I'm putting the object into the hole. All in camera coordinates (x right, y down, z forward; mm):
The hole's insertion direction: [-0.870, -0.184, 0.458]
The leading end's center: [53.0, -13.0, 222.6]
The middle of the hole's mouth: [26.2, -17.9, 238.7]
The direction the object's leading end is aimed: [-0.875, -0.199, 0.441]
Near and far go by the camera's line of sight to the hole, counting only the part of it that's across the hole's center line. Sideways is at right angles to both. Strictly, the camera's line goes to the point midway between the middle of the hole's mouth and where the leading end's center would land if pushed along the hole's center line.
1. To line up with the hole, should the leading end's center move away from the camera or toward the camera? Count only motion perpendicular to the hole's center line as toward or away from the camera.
away
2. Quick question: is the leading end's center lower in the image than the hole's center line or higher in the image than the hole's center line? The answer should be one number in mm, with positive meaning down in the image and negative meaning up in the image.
-0.9
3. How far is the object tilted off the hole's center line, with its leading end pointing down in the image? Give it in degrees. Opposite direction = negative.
-1
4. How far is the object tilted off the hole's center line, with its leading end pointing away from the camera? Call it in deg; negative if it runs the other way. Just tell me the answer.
-1
